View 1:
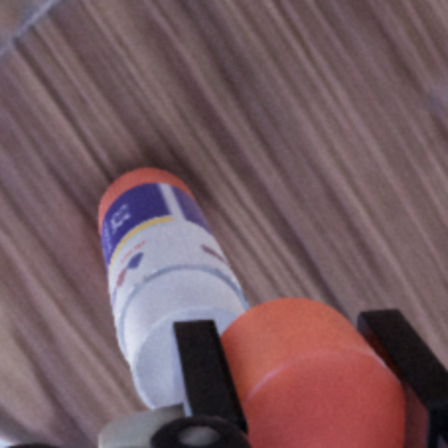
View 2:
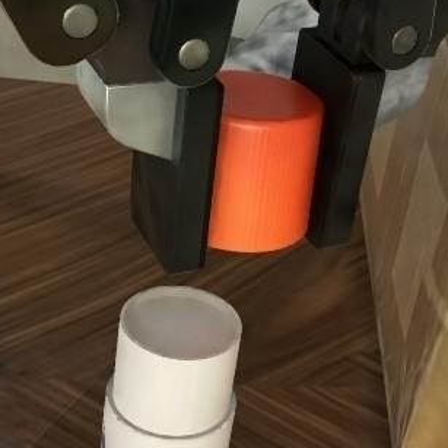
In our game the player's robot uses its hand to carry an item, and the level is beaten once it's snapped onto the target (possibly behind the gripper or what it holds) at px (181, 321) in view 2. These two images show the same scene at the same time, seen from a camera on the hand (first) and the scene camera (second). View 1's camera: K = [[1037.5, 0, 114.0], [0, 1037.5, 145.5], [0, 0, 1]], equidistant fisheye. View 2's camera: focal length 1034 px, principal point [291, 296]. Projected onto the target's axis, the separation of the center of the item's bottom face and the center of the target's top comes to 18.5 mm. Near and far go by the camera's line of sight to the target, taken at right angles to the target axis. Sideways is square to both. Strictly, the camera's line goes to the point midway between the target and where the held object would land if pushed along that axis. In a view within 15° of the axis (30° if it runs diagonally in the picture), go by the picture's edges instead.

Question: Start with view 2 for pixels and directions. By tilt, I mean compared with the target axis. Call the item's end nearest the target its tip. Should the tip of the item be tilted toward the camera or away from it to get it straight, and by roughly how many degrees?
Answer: Away from the camera, 4°
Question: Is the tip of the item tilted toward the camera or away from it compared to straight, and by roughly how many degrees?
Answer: Toward the camera, 4°
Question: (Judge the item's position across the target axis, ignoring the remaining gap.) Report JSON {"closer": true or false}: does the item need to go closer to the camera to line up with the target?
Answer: {"closer": true}
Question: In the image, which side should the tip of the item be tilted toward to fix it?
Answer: Left
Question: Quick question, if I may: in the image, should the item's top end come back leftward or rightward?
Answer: It should come back 3° rightward.
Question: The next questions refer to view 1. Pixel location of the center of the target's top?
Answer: [198, 366]
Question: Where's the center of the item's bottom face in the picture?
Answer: [286, 375]
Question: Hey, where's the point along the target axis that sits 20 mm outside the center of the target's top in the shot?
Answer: [214, 417]
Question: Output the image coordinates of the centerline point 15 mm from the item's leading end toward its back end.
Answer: [307, 410]
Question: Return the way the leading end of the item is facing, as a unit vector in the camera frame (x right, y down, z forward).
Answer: [-0.05, -0.14, 0.99]
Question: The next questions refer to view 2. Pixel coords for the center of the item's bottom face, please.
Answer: [238, 218]
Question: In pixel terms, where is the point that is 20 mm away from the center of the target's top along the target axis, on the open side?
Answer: [193, 235]
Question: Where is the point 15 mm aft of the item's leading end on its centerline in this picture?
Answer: [246, 147]
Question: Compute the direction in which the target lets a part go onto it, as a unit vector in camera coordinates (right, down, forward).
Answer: [-0.17, 0.81, 0.57]
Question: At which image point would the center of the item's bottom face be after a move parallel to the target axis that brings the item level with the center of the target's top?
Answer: [226, 295]
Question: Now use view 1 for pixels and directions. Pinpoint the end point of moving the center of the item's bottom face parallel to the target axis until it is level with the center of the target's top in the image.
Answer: [264, 332]
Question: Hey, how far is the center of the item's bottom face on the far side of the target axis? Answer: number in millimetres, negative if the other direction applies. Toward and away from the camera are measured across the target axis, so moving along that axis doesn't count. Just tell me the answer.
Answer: -1
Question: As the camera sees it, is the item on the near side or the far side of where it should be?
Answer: the near side
